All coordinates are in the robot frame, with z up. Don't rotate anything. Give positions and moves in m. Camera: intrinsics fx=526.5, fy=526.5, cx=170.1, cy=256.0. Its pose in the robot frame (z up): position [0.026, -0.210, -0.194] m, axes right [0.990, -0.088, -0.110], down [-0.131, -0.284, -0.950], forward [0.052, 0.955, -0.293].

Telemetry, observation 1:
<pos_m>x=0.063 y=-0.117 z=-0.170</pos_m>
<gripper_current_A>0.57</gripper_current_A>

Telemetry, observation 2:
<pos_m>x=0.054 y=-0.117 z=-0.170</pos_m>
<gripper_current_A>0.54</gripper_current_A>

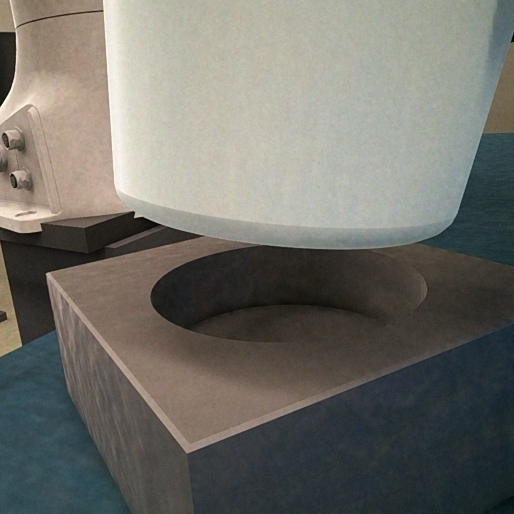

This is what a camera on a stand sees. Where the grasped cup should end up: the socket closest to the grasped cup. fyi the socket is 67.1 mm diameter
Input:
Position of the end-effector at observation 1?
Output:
x=0.063 y=-0.117 z=-0.170
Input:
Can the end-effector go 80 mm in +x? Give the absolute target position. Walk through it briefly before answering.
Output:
Now at x=0.054 y=-0.117 z=-0.170
Move by x=0.080 y=0.000 z=0.000
x: 0.054 + 0.080 = 0.134
y: -0.117 + 0.000 = -0.117
z: -0.170 + 0.000 = -0.170
=> x=0.134 y=-0.117 z=-0.170
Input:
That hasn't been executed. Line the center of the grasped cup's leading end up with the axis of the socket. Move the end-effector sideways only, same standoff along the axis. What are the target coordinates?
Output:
x=0.061 y=-0.093 z=-0.170
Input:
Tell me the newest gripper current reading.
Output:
0.54 A
